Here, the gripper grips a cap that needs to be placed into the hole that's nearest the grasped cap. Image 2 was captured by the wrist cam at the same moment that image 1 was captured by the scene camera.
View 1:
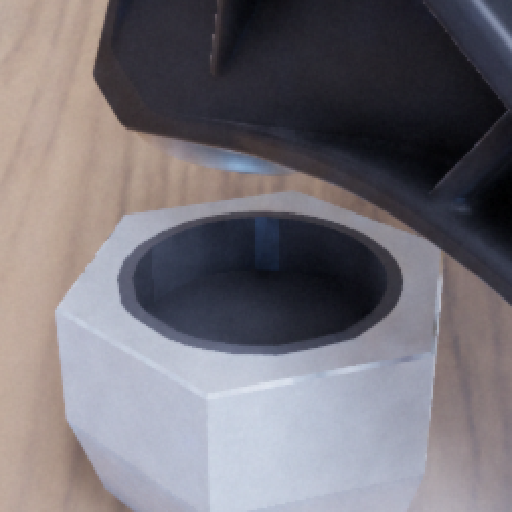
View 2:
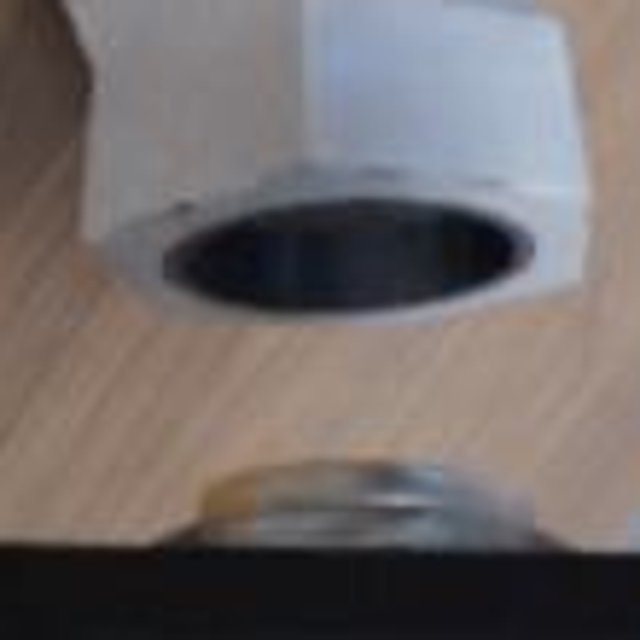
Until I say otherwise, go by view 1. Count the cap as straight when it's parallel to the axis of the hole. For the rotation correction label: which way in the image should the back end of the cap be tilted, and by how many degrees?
Left, 6°
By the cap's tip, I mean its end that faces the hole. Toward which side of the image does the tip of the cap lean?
Left
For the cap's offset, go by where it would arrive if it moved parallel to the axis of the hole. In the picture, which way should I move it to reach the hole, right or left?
right
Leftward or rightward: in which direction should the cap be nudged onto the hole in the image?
Rightward
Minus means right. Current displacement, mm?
1.8 mm
